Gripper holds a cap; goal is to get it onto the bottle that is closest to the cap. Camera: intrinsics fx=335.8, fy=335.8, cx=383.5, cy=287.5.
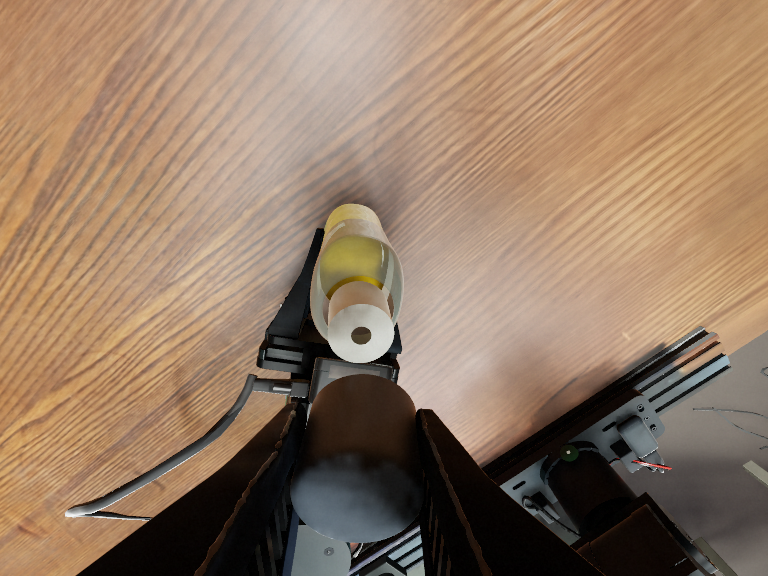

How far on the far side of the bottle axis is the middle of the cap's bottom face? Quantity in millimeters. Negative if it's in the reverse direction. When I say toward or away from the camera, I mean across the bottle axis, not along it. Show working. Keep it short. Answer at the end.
Leading end at (363, 418), bottle at (361, 335)
Gap along the axis ≈ 35.1 mm
Pushed straight on, it lands at (358, 355)
Its miss has a component of 19.8 px away from the camera
Scale that way ≈ 2.21 px/mm
Offset = 19.8 / 2.21 = 9.0 mm
So: +9.0
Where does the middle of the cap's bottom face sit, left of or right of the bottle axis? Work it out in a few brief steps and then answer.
Leading end at (363, 418), bottle at (361, 335)
Gap along the axis ≈ 35.1 mm
Pushed straight on, it lands at (358, 355)
Its miss has a component of 4.0 px left
Scale that way ≈ 2.54 px/mm
Offset = 4.0 / 2.54 = 1.6 mm
So: Left
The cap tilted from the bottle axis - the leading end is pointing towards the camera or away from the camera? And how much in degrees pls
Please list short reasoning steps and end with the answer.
If it were straight, the cap would be seen about 42° from end-on
It's seen about 42° from end-on
Its rear end leans 42 - 42 = 0°
So: 0°
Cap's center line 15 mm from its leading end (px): (360, 460)
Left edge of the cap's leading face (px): (310, 420)
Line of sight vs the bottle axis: 29°
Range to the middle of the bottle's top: 13.3 cm
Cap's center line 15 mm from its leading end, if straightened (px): (366, 460)
